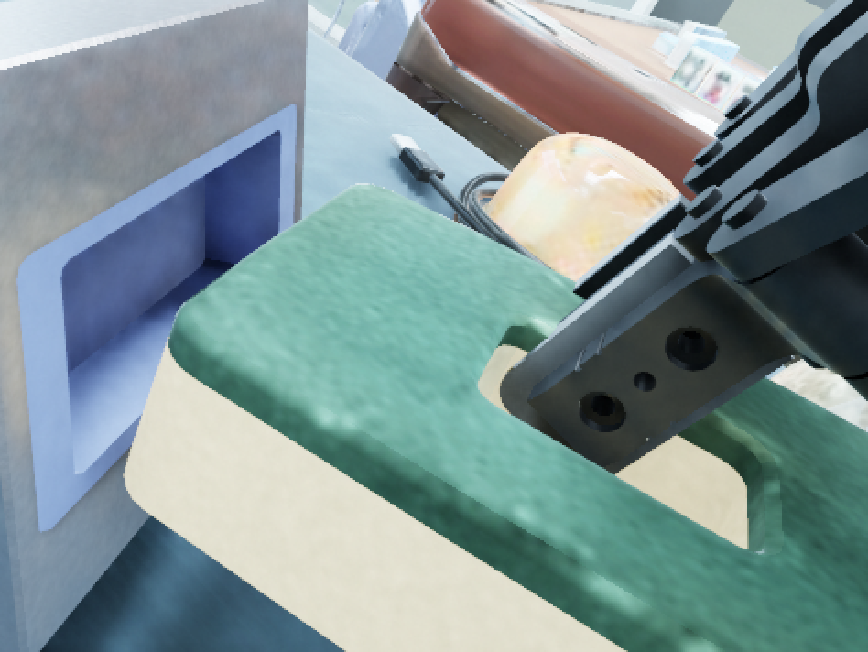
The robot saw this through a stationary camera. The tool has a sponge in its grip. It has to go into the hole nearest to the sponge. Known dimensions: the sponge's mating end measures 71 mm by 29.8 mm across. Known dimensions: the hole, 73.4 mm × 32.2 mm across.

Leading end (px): (254, 302)

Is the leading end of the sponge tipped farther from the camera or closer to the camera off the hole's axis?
Closer

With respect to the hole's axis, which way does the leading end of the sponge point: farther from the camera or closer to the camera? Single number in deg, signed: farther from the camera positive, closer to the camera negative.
-4

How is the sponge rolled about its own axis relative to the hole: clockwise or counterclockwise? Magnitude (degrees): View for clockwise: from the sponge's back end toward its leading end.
Clockwise, 1°

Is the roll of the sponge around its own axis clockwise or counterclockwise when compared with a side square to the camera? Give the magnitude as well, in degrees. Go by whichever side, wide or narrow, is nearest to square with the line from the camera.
Counterclockwise, 34°
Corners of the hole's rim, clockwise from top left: (59, 264), (281, 127), (278, 276), (75, 480)
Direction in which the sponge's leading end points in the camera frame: [-0.84, -0.45, 0.29]
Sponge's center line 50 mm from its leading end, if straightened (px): (571, 365)
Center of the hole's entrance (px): (197, 272)
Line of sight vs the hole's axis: 65°
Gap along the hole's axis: 10.4 mm

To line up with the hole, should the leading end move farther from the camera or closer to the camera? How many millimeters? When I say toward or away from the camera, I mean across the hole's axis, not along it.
Closer, 1.6 mm

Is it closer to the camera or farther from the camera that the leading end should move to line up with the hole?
Closer
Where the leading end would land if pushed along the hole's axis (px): (197, 290)

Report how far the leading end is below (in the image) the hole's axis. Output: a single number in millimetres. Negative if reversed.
3.1

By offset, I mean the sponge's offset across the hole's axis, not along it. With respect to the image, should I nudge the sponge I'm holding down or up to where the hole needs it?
up
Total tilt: 18°
